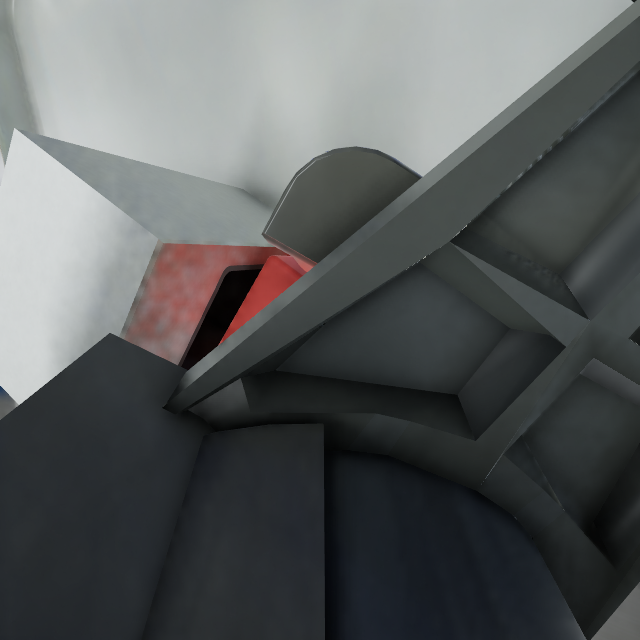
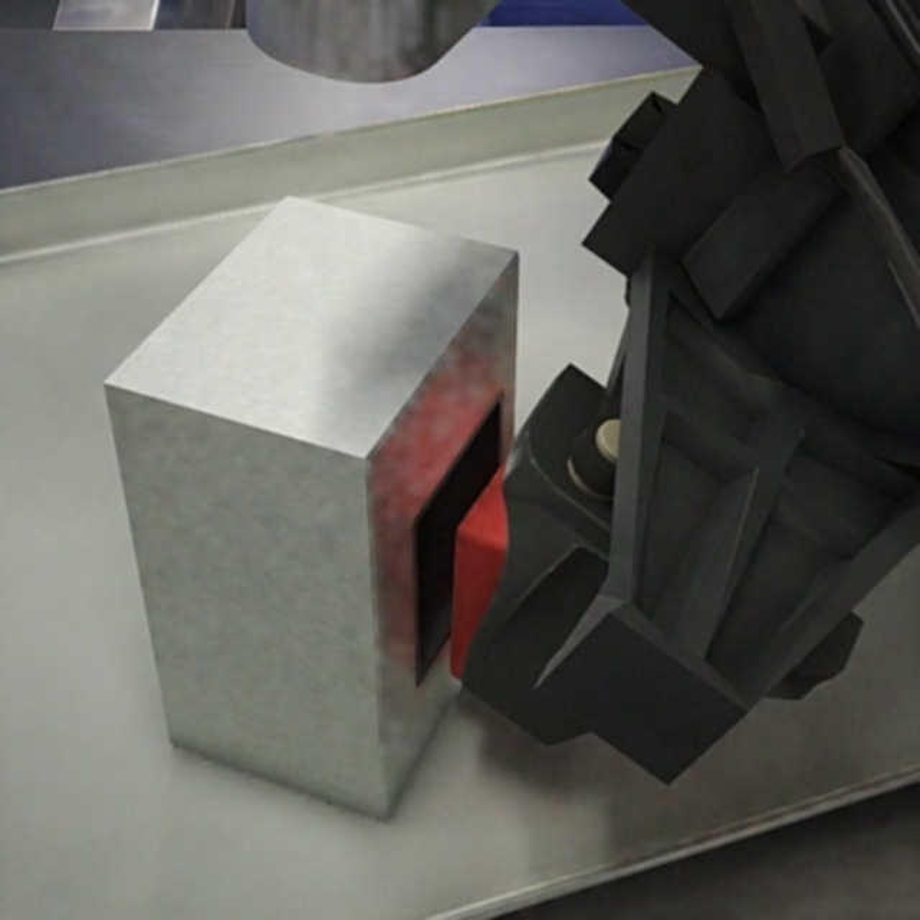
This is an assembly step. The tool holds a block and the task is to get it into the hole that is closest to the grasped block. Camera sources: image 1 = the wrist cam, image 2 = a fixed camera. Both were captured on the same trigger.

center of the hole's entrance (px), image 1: x=239, y=317
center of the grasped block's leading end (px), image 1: x=269, y=300
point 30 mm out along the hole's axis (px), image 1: x=313, y=375
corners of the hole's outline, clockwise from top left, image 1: x=227, y=271, x=293, y=266, x=248, y=349, x=175, y=378
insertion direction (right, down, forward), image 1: [-0.78, -0.58, 0.24]
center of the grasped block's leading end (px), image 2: x=489, y=546
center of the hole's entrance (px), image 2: x=460, y=538
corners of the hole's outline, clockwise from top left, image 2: x=500, y=398, x=496, y=550, x=419, y=678, x=416, y=524
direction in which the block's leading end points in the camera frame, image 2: [-0.91, -0.29, 0.30]
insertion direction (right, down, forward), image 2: [-0.92, -0.26, 0.30]
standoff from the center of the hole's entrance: 3 mm
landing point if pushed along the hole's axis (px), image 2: x=476, y=542
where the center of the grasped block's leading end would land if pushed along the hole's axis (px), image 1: x=262, y=295
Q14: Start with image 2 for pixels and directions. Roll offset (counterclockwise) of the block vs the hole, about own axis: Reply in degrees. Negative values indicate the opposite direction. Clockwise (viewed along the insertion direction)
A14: -2
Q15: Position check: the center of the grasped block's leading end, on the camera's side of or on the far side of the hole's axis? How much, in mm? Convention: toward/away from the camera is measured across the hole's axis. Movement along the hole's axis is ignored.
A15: 11 mm to the far side
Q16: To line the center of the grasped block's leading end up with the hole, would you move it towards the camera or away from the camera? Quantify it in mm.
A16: 11 mm towards
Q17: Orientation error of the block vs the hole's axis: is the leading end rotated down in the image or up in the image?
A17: up
